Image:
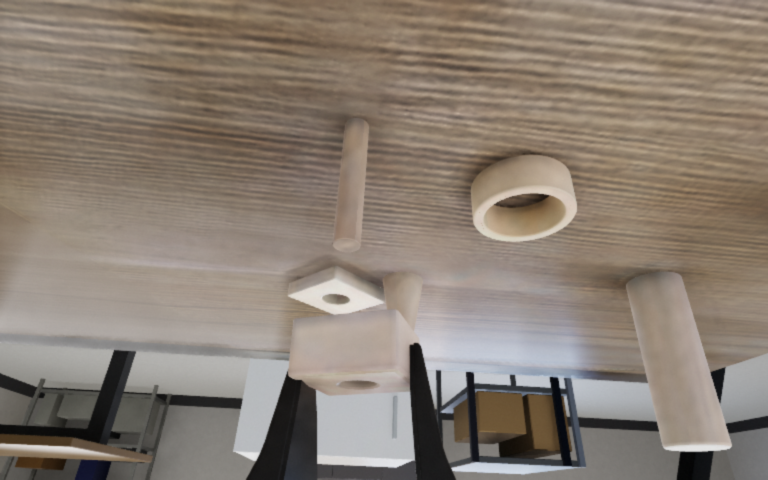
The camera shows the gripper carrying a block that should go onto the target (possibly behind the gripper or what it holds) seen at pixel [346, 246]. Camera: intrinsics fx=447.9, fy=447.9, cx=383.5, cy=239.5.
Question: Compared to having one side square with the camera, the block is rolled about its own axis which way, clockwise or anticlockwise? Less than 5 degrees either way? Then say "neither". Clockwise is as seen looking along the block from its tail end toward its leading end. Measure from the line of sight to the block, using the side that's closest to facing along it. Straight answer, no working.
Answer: anticlockwise

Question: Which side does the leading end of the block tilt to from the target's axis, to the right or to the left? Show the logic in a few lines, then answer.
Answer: Leading end at (359, 329)
10 mm back along its center line: (358, 363)
If it were straight, that would be at (357, 363)
The difference has a component of 1.2 px to the right
At about 3.55 px/mm, that's 1.2 / 3.55 = 0.3 mm
Its tail end leans asin(0.3 / 10) = 2° that way, so its leading end points to the left
Final answer: left

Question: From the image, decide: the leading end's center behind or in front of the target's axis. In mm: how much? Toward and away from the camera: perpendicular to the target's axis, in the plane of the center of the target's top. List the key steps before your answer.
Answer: Leading end at (359, 329), target at (346, 246)
Gap along the axis ≈ 24.0 mm
Pushed straight on, it lands at (364, 256)
Its miss has a component of 9.4 px away from the viewer
Scale that way ≈ 1.51 px/mm
Offset = 9.4 / 1.51 = 6.2 mm
Final answer: 6.2 mm behind

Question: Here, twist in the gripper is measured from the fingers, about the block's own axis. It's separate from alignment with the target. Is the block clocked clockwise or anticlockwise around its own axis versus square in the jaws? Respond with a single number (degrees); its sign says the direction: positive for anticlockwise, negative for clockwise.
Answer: 12

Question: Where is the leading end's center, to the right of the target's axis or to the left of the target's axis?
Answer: right

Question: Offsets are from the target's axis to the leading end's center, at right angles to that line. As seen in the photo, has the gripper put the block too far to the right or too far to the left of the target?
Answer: It has put it too far to the right.

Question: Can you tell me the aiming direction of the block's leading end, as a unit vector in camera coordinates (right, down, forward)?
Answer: [0.00, -0.87, 0.49]

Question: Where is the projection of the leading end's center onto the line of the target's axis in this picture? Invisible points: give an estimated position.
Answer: (339, 320)
